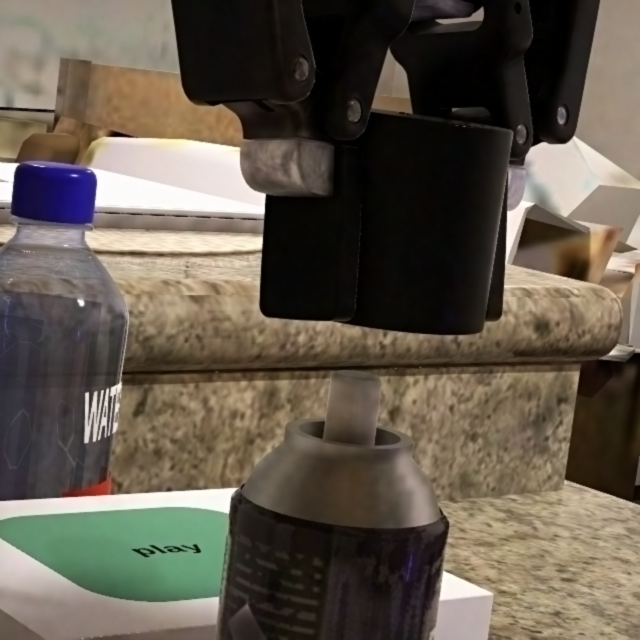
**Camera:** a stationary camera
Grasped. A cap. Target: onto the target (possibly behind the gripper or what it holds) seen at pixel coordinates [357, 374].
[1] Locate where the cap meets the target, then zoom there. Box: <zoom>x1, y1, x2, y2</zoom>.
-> <zoom>210, 100, 600, 490</zoom>
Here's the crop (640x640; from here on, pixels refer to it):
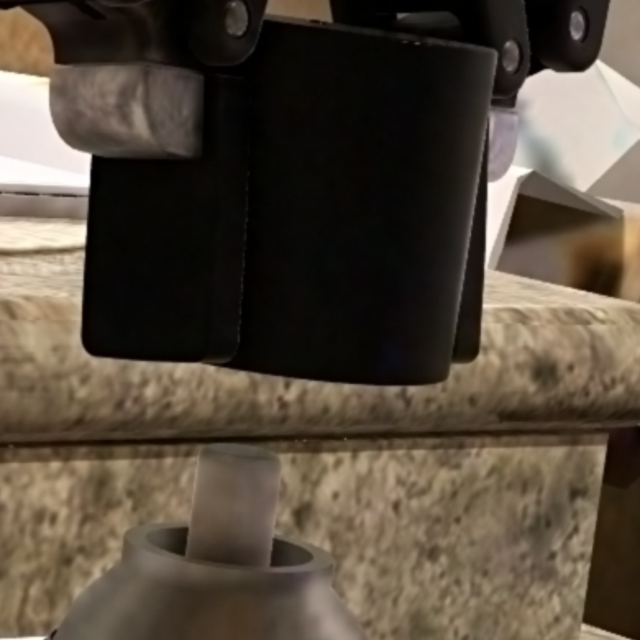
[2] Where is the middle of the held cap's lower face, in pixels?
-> (267, 351)
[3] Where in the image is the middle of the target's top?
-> (241, 449)
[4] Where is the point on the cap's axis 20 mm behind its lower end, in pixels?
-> (287, 210)
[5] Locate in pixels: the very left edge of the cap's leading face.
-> (87, 325)
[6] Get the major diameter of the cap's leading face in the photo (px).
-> 364
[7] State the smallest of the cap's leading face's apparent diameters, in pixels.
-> 46
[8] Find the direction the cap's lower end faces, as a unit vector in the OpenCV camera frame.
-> [-0.14, 0.98, 0.13]
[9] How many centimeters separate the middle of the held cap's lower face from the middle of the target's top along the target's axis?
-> 1.41 cm
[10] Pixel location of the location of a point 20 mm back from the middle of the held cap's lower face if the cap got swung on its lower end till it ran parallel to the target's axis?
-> (285, 210)
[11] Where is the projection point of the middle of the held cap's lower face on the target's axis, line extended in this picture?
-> (253, 351)
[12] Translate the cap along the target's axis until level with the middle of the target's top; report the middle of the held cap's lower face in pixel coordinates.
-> (255, 448)
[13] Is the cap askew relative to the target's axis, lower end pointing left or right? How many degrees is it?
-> 1.0° left
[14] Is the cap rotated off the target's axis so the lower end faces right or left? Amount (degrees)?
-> 1.0° left
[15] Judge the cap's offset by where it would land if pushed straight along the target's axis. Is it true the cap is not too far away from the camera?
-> No
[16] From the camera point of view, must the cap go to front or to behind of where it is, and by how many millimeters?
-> To front, 2.3 mm
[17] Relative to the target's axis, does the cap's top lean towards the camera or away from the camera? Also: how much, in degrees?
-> 0.7° away
